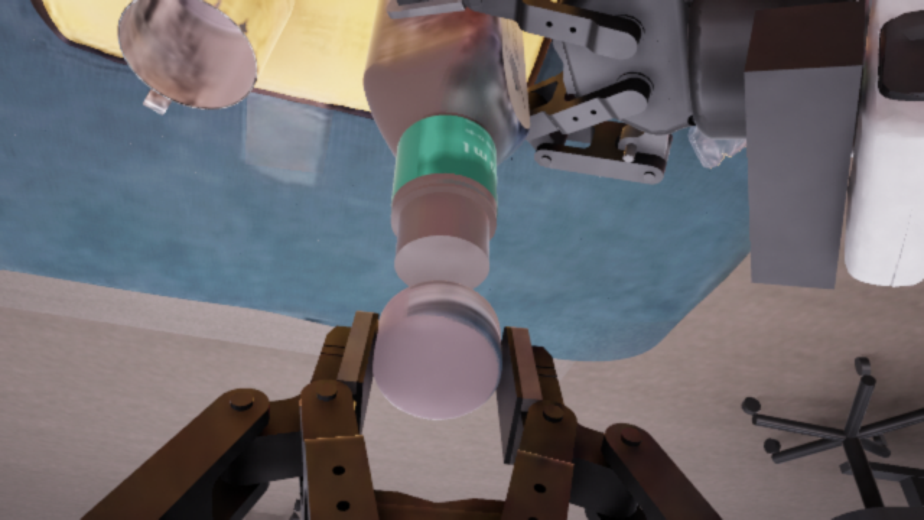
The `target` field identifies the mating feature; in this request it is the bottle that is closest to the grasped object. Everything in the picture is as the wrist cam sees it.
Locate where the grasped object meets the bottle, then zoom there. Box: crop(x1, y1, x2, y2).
crop(350, 200, 610, 460)
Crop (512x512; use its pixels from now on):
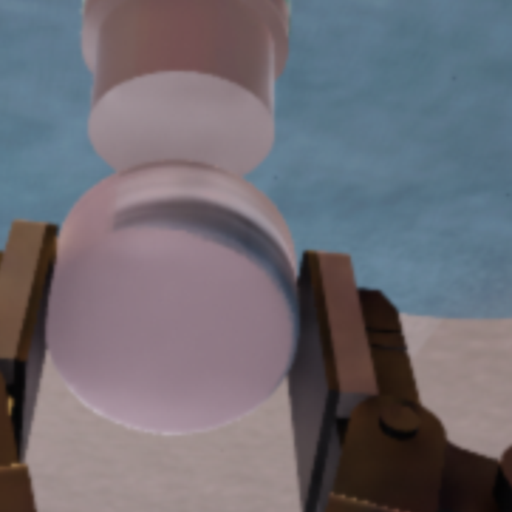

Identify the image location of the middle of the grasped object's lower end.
[175, 263]

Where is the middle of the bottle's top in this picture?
[181, 134]

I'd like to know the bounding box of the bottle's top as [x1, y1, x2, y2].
[88, 73, 275, 188]

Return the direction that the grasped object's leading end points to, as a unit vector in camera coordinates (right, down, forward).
[0.00, -0.45, 0.89]

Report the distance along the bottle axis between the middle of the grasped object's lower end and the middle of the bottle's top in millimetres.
20.6 mm

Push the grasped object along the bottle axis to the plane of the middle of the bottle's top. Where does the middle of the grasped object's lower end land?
[181, 163]

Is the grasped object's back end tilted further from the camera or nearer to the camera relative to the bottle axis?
Nearer

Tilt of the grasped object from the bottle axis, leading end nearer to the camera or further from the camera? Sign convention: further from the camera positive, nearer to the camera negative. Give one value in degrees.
+24

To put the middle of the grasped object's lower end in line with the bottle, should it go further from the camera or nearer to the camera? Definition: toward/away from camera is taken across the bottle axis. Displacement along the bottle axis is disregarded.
Nearer

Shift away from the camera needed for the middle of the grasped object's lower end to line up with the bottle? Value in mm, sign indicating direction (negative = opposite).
-8.2
